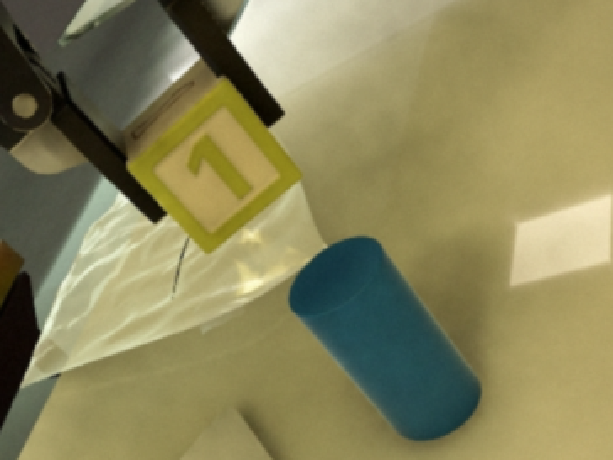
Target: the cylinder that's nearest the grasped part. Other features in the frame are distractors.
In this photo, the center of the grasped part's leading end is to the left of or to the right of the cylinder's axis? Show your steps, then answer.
Bottom at (243, 197), cylinder at (332, 274)
Gap along the axis ≈ 33.6 mm
Pushed straight on, it lands at (314, 284)
Its miss has a component of 20.3 px to the left
Scale that way ≈ 3.81 px/mm
Offset = 20.3 / 3.81 = 5.3 mm
So: Left
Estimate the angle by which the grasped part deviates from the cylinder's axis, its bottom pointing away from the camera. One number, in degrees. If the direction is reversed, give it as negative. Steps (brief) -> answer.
Bottom at (243, 197)
30 mm back along its center line: (167, 108)
If it were straight, that would be at (169, 107)
The difference has a component of 1.0 px further from the camera
At about 1.17 px/mm, that's 1.0 / 1.17 = 0.9 mm
Its top leans asin(0.9 / 30) = 2° that way, so its bottom points nearer to the camera
So: -2
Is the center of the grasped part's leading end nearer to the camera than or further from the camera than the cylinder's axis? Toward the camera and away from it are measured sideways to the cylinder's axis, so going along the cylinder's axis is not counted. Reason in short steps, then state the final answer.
Bottom at (243, 197), cylinder at (332, 274)
Gap along the axis ≈ 33.6 mm
Pushed straight on, it lands at (314, 284)
Its miss has a component of 3.9 px further from the camera
Scale that way ≈ 1.94 px/mm
Offset = 3.9 / 1.94 = 2.0 mm
So: Further
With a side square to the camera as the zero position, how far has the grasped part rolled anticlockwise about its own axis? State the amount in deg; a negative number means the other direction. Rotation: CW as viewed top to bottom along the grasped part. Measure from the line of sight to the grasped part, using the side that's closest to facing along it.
-3
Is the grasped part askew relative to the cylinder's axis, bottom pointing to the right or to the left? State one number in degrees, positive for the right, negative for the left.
1
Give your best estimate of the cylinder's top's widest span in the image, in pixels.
110
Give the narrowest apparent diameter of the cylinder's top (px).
56
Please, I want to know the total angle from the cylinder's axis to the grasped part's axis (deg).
2
